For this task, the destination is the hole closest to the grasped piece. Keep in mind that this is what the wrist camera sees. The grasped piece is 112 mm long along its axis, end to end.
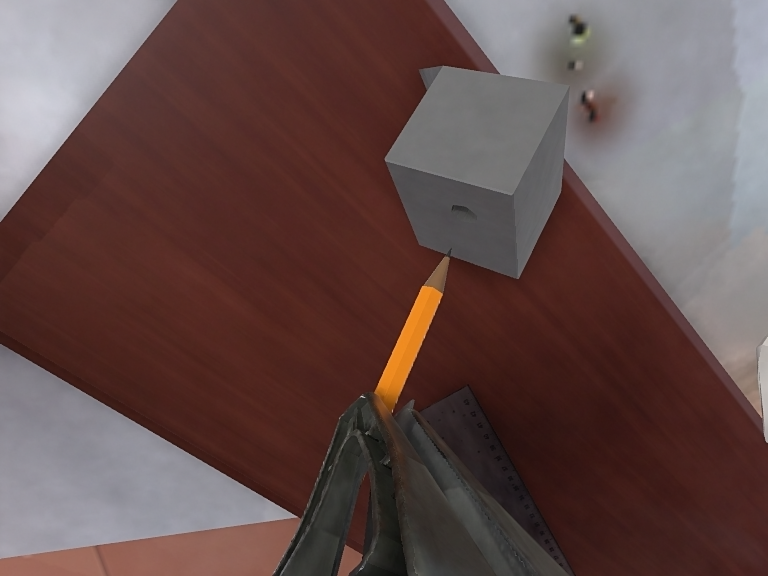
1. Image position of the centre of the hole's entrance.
(464, 214)

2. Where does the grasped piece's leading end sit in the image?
(451, 247)

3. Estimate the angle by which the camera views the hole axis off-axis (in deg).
62°

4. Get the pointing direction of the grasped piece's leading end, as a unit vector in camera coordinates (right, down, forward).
[0.41, -0.85, 0.34]

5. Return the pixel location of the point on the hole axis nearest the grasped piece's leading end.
(448, 243)

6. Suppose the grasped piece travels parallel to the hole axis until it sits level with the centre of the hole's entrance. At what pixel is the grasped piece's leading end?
(467, 219)

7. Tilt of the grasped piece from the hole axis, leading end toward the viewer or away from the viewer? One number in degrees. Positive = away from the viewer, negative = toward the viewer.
4

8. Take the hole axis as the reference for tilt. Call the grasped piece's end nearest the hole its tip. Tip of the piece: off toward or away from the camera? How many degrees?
Away, 4°

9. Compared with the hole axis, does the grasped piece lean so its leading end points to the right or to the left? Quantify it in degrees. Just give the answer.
Left, 4°

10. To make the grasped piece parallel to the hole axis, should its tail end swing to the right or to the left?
Left

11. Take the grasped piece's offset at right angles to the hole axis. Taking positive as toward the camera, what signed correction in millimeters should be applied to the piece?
+2.0 mm
